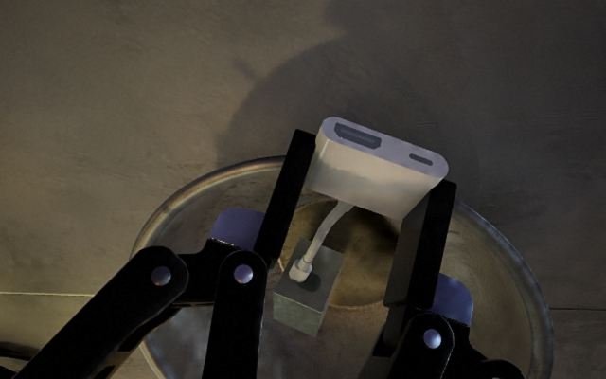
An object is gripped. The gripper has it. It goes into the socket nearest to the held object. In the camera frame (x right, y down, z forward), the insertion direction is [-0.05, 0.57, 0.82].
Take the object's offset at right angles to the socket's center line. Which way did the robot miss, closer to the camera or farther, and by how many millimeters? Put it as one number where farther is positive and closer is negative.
-1.1 mm
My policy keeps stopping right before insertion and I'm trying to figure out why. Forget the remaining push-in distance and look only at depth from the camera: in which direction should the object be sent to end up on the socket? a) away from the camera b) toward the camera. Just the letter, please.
a
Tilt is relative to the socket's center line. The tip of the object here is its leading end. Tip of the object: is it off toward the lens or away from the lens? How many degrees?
Away from the lens, 3.4°
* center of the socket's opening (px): (308, 280)
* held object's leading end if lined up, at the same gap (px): (308, 279)
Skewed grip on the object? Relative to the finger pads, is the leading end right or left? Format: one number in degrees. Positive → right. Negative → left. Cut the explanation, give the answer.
-1.5
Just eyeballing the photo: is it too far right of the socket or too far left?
It's too far left.
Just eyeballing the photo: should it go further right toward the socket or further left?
It should go further right.
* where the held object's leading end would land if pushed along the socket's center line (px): (294, 281)
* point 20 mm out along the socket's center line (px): (310, 263)
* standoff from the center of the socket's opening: 1.8 mm
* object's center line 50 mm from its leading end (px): (321, 240)
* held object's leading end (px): (294, 279)
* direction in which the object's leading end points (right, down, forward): [-0.23, 0.49, 0.84]
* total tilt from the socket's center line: 11.3°
